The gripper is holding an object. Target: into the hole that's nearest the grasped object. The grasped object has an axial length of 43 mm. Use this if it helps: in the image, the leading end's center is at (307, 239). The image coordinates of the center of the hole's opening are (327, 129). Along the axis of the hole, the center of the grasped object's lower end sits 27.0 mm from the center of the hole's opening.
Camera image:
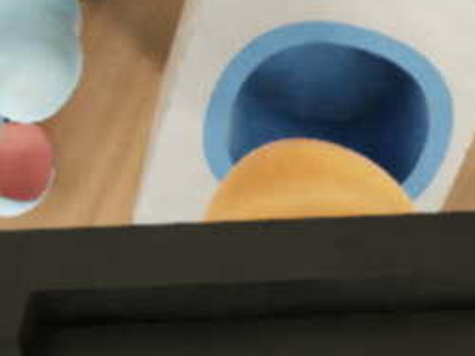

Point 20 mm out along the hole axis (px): (329, 208)
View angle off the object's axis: 33°
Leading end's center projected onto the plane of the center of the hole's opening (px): (307, 128)

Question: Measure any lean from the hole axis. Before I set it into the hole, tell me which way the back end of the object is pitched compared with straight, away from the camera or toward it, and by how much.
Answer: Toward the camera by 13°

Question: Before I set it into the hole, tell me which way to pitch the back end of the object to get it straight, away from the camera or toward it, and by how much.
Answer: Away from the camera by 13°
